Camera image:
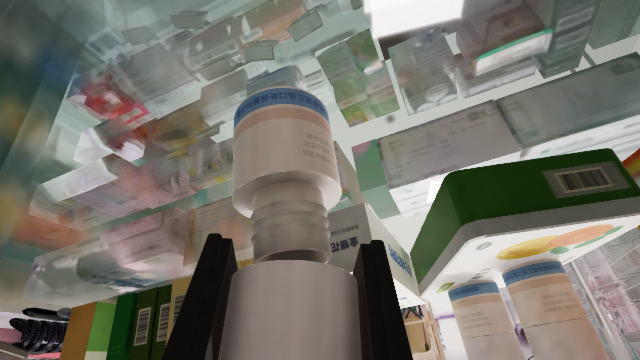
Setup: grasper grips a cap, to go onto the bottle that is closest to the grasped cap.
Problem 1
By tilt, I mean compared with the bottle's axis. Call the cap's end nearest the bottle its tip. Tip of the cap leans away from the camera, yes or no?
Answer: Yes
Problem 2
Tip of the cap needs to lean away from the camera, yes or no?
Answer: No
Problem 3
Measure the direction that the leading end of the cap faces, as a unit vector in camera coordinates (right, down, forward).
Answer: [0.01, -0.82, 0.58]
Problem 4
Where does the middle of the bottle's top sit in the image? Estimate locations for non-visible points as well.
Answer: (293, 262)
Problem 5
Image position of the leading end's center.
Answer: (295, 283)
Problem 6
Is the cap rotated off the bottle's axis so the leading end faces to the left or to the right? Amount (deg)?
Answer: 8 deg right
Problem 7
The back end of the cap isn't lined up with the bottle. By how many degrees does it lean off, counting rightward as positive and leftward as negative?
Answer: -8°
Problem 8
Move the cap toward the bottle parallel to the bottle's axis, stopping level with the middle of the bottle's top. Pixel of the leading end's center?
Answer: (293, 262)
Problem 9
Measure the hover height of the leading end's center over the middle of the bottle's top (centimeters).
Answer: 0.70
